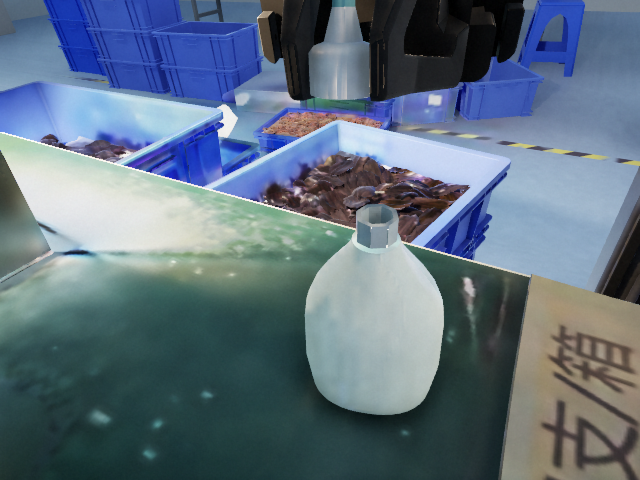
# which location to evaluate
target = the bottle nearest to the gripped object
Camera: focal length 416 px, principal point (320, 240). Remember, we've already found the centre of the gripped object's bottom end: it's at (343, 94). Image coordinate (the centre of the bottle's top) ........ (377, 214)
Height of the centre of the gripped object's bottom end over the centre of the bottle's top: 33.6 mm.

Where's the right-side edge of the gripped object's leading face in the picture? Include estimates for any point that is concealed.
(377, 94)
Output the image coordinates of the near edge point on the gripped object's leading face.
(341, 100)
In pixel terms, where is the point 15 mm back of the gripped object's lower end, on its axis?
(343, 24)
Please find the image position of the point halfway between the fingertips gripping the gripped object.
(333, 70)
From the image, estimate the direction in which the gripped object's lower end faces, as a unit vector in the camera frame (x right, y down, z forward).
[0.02, 0.87, 0.49]
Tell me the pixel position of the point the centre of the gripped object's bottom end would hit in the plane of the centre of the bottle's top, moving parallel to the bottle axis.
(344, 211)
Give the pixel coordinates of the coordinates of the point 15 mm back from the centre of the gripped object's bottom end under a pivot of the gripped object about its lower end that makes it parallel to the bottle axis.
(341, 25)
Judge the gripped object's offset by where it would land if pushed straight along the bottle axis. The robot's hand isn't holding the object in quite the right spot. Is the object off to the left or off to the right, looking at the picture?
It's off to the left.
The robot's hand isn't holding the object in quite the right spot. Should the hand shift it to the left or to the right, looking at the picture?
It should shift it to the right.
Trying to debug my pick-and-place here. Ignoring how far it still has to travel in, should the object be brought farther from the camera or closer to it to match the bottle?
Closer
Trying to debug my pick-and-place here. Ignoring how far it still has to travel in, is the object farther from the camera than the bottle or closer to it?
Farther
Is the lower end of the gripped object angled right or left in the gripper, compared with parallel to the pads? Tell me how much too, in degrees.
Left, 0.7°
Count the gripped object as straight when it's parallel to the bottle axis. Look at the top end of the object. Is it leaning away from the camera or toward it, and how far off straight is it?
Away from the camera, 7.7 degrees
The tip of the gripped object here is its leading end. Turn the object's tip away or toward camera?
away
